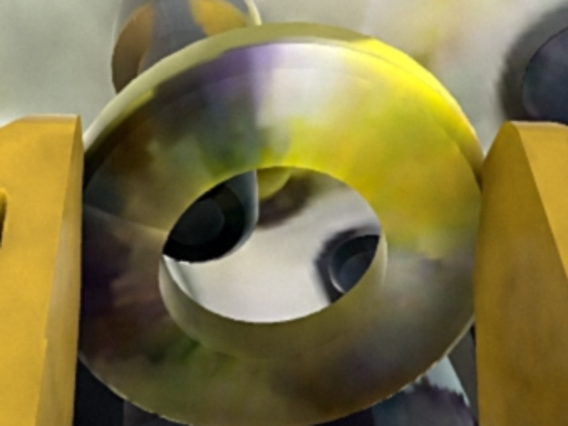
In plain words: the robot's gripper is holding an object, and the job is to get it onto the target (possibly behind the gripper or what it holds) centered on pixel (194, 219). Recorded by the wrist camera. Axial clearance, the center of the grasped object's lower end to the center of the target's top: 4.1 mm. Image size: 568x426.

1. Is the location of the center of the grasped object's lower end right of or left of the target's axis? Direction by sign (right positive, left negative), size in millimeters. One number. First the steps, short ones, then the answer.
Leading end at (266, 228), target at (194, 219)
Gap along the axis ≈ 4.1 mm
Pushed straight on, it lands at (263, 198)
Its miss has a component of 69.6 px right
Scale that way ≈ 11.94 px/mm
Offset = 69.6 / 11.94 = 5.8 mm
Answer: 5.8

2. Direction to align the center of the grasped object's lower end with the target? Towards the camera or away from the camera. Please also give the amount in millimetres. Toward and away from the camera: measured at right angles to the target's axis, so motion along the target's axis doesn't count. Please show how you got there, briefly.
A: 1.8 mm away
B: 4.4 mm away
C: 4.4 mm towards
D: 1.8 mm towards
Leading end at (266, 228), target at (194, 219)
Gap along the axis ≈ 4.1 mm
Pushed straight on, it lands at (263, 198)
Its miss has a component of 17.1 px towards the camera
Scale that way ≈ 9.57 px/mm
Offset = 17.1 / 9.57 = 1.8 mm
Answer: A

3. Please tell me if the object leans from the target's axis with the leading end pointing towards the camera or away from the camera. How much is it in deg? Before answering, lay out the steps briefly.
Leading end at (266, 228)
10 mm back along its center line: (273, 299)
If it were straight, that would be at (273, 309)
The difference has a component of 10.1 px towards the camera
At about 10.1 px/mm, that's 10.1 / 10.1 = 1.0 mm
Its rear end leans asin(1.0 / 10) = 6° that way, so its leading end points away from the camera
Answer: Away, 6°
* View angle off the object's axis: 32°
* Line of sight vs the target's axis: 37°
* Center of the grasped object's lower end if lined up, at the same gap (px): (195, 250)
